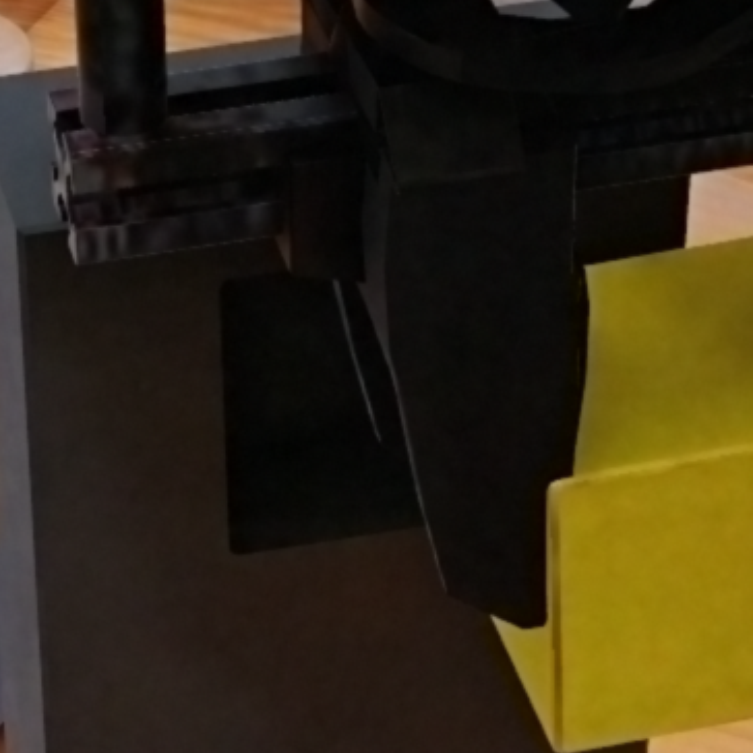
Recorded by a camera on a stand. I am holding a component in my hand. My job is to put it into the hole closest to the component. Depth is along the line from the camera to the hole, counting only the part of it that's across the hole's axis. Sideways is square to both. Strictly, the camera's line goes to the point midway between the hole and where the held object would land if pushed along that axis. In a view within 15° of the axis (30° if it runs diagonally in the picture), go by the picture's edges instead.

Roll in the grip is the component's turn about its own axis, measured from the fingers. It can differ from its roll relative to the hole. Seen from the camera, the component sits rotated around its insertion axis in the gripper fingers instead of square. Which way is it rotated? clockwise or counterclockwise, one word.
counterclockwise

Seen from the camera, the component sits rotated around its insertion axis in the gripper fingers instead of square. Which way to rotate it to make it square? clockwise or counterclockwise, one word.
clockwise

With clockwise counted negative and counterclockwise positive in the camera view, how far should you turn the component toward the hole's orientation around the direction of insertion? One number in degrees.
-2°

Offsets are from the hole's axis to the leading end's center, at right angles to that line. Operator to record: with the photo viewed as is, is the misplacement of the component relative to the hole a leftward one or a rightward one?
Rightward

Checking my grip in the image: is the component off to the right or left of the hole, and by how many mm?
Right, 18 mm
